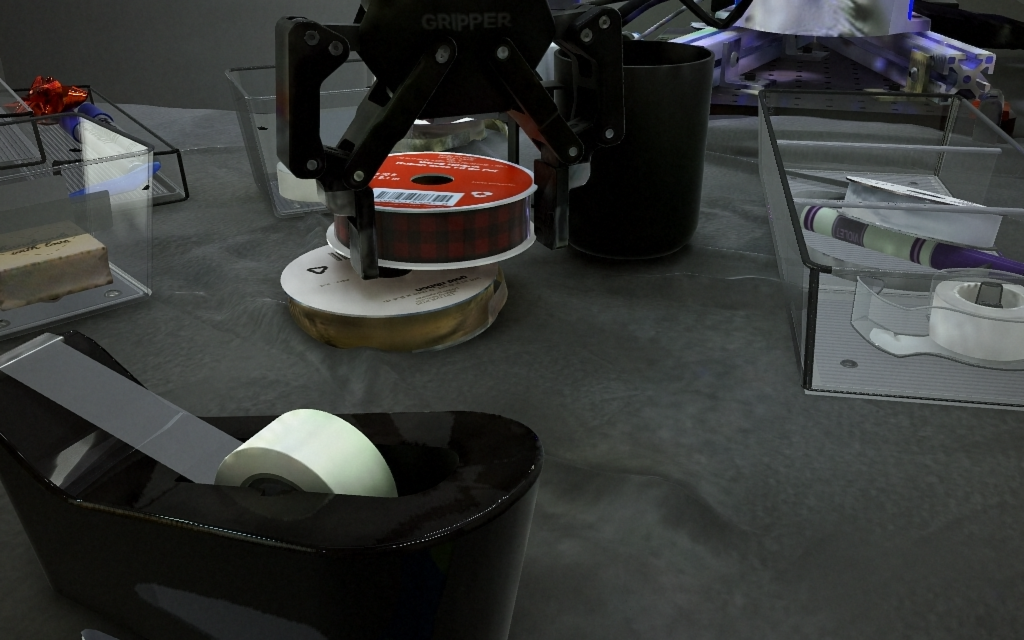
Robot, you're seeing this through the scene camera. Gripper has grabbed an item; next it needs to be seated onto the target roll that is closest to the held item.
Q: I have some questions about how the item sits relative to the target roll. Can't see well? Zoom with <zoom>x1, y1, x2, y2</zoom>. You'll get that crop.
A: <zoom>280, 70, 640, 430</zoom>
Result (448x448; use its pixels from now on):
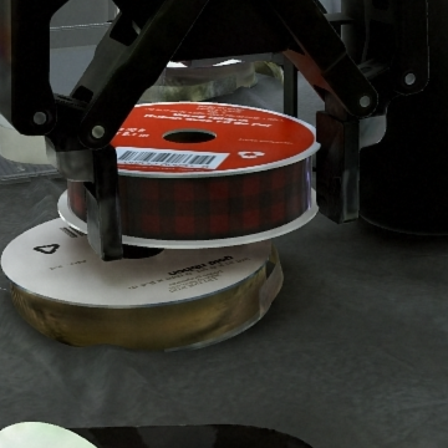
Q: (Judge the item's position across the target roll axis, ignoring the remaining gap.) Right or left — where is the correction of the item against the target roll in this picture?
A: Left
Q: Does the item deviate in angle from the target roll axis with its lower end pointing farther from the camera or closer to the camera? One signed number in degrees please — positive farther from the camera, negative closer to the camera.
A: -1
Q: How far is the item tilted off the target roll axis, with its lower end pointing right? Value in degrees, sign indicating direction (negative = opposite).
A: -1
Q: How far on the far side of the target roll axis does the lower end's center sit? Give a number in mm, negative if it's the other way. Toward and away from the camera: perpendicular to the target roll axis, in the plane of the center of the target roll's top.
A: +10
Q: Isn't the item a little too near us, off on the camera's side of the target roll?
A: No
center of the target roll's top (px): (172, 238)
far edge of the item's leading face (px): (187, 163)
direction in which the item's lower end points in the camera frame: [-0.01, 0.91, 0.41]
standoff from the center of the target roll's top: 11 mm
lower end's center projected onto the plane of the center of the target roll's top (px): (191, 228)
